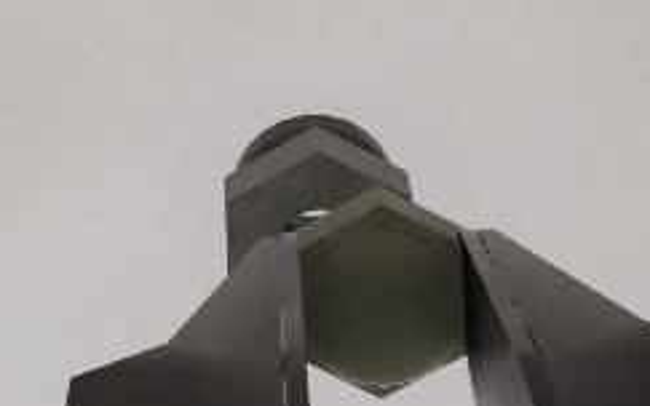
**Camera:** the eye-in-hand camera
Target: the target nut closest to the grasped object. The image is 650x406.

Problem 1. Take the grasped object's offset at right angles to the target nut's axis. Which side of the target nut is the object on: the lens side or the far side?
the lens side
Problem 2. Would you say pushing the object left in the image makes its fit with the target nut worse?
No
